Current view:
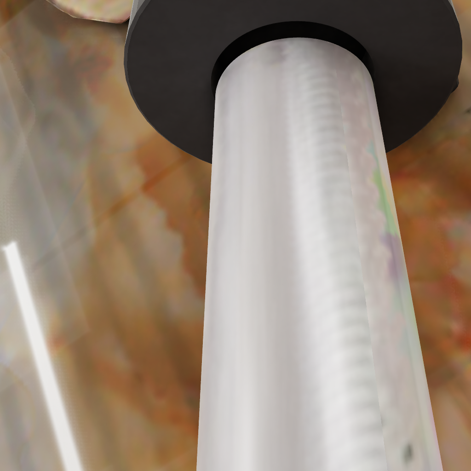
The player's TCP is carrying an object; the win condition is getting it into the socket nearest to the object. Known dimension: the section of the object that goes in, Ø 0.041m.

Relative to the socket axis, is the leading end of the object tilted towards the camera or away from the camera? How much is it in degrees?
away, 1°

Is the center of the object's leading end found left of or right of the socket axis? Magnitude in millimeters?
0 mm

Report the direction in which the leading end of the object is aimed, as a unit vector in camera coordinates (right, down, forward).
[-0.03, -0.82, 0.57]

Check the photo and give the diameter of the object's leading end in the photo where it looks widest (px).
158 px

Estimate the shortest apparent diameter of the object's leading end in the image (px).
110 px

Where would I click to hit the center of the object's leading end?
(294, 96)

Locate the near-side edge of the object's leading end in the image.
(291, 34)

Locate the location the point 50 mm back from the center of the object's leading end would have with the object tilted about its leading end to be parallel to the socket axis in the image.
(304, 273)

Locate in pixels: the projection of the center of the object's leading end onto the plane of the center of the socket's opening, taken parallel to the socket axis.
(294, 90)

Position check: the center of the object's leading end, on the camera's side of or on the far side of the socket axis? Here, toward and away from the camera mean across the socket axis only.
far side

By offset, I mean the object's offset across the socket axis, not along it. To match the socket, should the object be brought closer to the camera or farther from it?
Closer

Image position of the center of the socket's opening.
(293, 86)

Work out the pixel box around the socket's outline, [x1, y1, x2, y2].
[210, 21, 375, 136]

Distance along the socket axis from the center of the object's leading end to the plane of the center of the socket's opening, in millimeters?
2 mm
